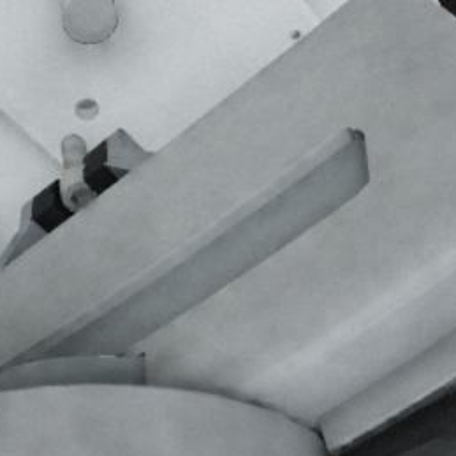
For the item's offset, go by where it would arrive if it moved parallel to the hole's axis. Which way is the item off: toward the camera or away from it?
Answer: Toward the camera, 1.9 mm.

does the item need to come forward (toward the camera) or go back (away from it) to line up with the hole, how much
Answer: back, 1.9 mm

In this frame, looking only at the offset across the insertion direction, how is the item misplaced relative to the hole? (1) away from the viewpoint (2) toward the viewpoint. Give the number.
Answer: 2

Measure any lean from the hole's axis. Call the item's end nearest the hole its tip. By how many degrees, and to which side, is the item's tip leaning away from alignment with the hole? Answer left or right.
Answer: 4 degrees, left

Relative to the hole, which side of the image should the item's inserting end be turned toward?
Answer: Right

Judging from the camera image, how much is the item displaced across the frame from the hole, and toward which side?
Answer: 6.0 mm toward the left

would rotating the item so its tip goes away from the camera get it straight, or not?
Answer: yes

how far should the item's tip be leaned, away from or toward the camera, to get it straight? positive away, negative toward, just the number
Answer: +5°
